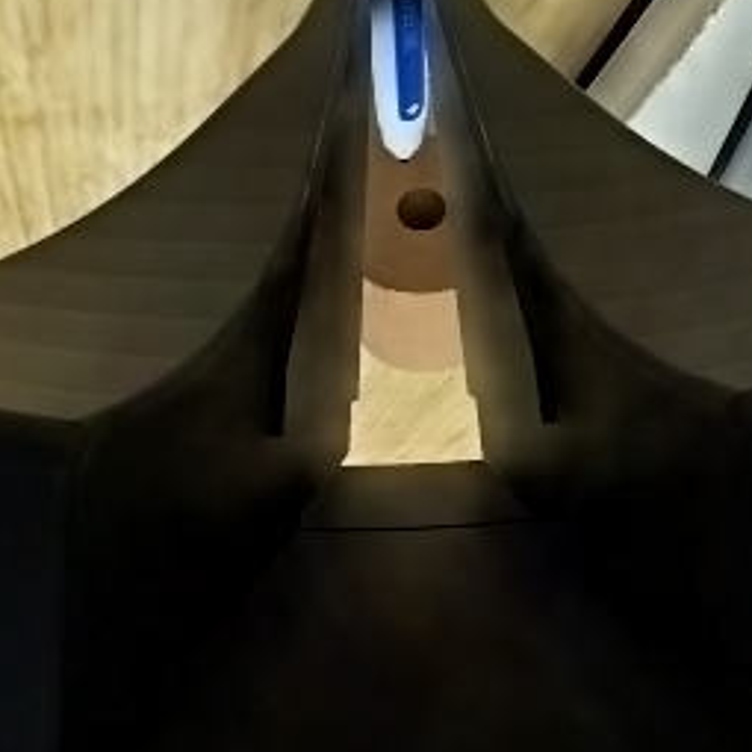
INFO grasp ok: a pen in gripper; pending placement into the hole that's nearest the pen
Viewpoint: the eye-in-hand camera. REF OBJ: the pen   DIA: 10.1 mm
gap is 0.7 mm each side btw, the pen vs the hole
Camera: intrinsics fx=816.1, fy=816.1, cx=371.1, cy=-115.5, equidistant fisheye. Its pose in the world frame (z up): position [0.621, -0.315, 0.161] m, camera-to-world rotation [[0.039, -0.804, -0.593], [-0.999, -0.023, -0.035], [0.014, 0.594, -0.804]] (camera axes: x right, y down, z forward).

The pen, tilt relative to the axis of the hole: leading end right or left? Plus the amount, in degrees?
left, 1°
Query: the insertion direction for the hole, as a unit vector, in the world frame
[-0.99, -0.11, 0.00]
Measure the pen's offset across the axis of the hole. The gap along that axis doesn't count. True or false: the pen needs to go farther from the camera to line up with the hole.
False
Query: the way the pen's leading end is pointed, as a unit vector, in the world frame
[-0.98, -0.09, -0.16]
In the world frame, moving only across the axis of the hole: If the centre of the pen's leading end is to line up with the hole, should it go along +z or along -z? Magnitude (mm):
+z, 10 mm
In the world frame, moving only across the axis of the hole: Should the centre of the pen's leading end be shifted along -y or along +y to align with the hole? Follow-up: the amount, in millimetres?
-y, 3 mm
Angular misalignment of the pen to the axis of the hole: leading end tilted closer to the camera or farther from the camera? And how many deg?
farther, 10°
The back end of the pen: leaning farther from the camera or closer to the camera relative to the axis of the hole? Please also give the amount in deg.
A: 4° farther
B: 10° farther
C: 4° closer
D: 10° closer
D
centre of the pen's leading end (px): [403, 160]
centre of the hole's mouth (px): [421, 209]
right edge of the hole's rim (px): [446, 207]
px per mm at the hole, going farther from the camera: 3.7
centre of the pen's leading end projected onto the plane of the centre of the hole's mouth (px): [405, 176]
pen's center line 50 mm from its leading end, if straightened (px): [392, 9]
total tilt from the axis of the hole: 10°
